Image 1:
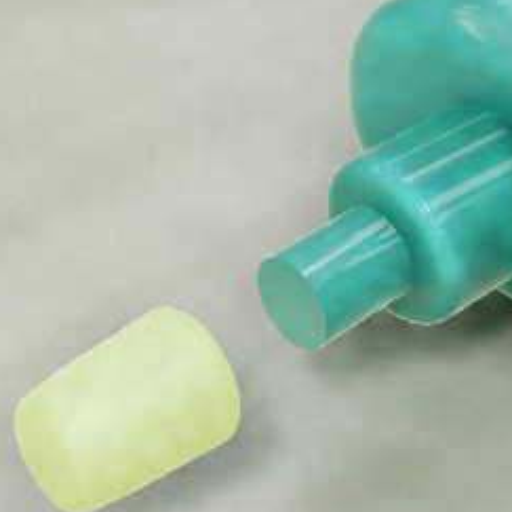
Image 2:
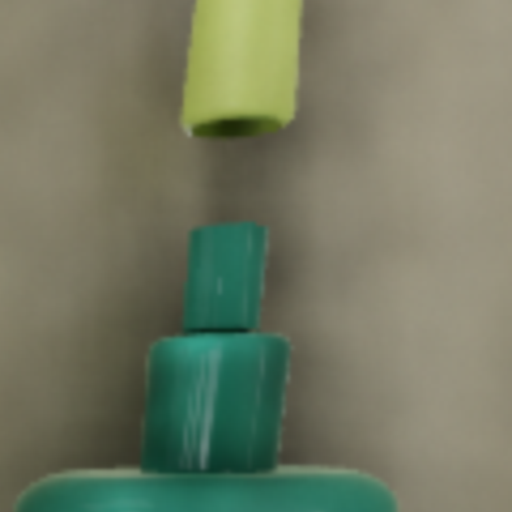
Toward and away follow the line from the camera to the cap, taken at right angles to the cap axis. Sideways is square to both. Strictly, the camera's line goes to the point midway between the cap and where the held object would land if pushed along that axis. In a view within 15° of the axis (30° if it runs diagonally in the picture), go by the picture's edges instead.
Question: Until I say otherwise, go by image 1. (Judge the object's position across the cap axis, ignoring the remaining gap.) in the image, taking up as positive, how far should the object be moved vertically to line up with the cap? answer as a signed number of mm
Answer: -0.8 mm
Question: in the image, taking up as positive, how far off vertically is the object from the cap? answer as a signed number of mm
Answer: +0.8 mm
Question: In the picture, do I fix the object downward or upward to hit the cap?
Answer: Fix it downward in the picture.
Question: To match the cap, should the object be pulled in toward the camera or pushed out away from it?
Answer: Pushed out
